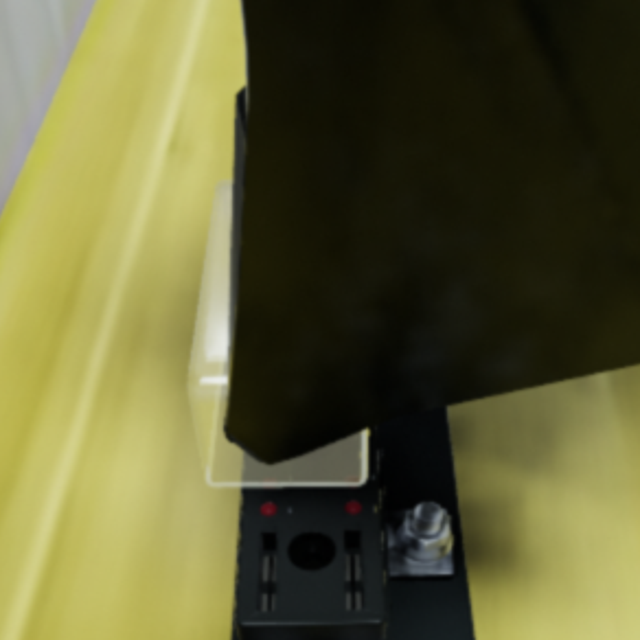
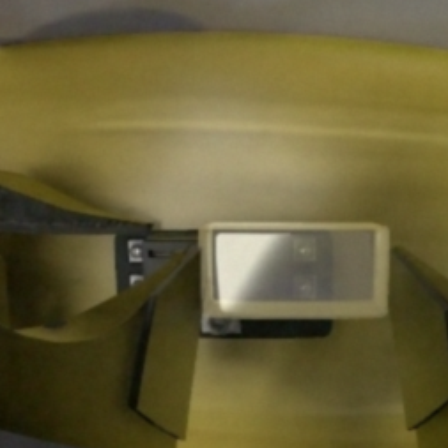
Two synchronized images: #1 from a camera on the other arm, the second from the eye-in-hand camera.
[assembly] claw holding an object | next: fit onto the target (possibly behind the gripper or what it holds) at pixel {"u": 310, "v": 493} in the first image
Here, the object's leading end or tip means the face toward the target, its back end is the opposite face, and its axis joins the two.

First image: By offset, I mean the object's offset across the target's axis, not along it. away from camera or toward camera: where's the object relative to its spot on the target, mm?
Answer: away from camera, 33 mm
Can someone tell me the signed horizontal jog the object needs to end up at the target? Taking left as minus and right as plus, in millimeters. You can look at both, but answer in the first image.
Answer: +3 mm
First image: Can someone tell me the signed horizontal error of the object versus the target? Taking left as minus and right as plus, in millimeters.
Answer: -3 mm
